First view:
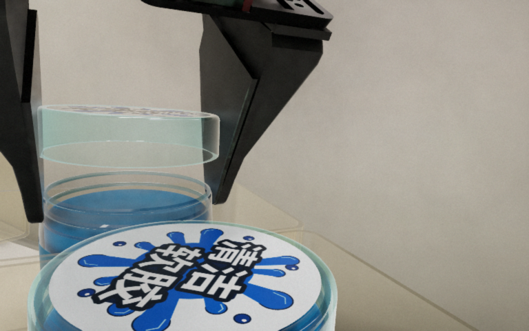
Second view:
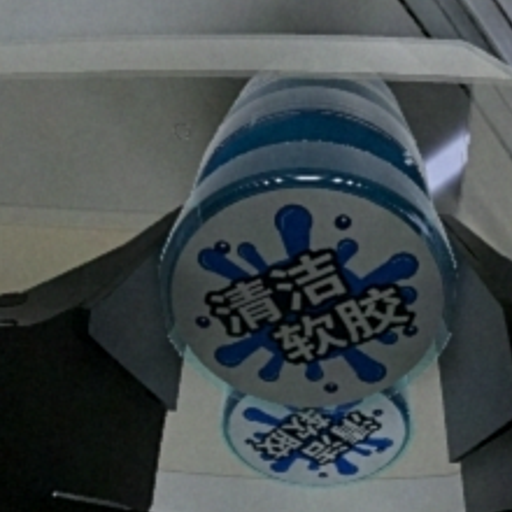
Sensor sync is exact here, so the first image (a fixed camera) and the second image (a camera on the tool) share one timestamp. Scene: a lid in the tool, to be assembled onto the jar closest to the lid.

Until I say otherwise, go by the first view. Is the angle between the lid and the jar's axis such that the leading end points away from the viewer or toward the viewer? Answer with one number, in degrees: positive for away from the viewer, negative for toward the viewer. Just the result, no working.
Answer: -1
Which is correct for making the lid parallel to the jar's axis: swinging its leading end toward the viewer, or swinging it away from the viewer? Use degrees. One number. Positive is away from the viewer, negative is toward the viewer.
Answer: 1
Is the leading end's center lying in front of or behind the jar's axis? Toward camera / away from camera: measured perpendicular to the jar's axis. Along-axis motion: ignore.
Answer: in front
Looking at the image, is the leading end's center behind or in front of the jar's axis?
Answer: in front
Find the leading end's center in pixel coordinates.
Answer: (133, 152)
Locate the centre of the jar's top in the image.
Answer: (131, 186)
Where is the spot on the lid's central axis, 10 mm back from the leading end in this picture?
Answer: (133, 126)
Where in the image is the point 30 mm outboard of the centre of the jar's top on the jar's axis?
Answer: (132, 110)
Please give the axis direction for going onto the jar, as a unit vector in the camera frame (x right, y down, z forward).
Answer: [-0.07, 0.98, 0.19]
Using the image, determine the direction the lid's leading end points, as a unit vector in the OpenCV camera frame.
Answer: [-0.07, 0.98, 0.17]
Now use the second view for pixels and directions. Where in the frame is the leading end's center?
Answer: (308, 272)
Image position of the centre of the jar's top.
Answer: (310, 231)
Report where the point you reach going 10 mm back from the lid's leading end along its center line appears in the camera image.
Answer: (307, 297)
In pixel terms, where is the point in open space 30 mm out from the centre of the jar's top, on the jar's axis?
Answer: (306, 301)
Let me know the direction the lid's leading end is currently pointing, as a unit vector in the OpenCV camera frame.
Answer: [-0.02, -0.35, 0.94]
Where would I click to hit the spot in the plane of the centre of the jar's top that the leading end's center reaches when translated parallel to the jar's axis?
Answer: (310, 241)
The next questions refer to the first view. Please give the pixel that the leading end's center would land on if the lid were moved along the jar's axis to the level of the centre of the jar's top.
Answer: (133, 188)
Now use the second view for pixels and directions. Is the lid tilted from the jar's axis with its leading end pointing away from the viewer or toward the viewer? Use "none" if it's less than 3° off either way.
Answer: none
